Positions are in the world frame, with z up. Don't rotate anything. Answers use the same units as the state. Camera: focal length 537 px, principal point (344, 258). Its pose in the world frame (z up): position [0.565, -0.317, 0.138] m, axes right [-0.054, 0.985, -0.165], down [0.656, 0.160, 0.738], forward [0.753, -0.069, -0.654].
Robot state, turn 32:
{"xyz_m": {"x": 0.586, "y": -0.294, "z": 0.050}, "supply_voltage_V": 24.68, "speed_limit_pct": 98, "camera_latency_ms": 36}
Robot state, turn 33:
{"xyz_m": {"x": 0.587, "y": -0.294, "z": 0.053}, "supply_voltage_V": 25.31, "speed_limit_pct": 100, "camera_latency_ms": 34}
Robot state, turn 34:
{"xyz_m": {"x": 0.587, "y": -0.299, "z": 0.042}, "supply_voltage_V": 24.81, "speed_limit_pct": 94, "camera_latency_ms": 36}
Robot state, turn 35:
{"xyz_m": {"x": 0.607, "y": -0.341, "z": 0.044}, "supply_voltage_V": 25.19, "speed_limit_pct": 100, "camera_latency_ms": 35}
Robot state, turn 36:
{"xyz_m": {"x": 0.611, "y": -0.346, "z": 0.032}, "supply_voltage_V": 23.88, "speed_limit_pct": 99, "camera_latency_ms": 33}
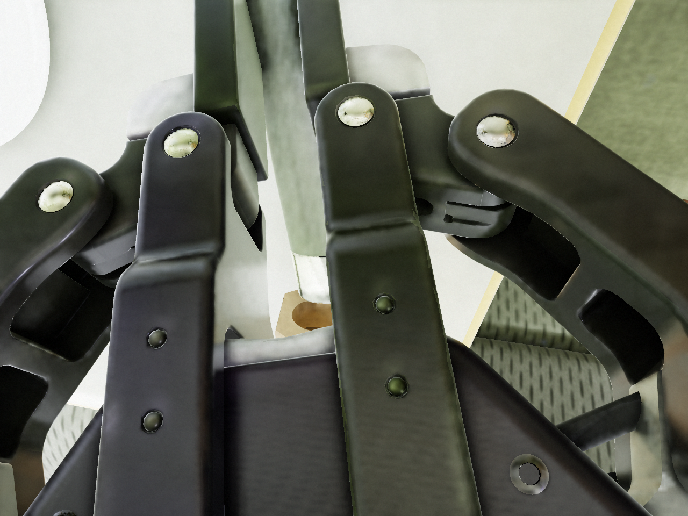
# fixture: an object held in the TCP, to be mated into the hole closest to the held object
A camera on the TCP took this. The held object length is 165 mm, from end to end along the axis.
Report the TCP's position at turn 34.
{"x": 0.587, "y": -0.299, "z": 0.042}
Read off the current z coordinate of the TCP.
0.032 m
